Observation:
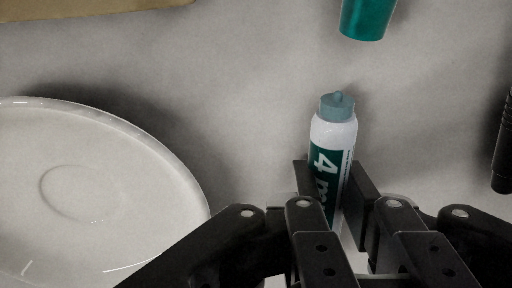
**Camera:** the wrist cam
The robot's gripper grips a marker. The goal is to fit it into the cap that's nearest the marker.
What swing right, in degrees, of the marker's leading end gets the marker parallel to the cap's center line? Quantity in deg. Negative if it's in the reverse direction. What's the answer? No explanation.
+6
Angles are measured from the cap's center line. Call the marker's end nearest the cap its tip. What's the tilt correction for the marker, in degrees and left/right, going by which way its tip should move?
6° right
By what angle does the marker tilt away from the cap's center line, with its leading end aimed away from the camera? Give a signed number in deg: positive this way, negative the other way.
+5
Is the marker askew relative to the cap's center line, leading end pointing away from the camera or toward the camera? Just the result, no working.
away
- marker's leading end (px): (338, 90)
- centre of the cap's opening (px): (360, 32)
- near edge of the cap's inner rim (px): (359, 39)
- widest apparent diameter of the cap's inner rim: 42 px
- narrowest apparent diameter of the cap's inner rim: 15 px
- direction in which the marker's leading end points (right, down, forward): [0.01, -0.85, -0.53]
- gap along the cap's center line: 22.6 mm
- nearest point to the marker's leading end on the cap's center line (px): (345, 92)
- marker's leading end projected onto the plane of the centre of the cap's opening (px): (353, 30)
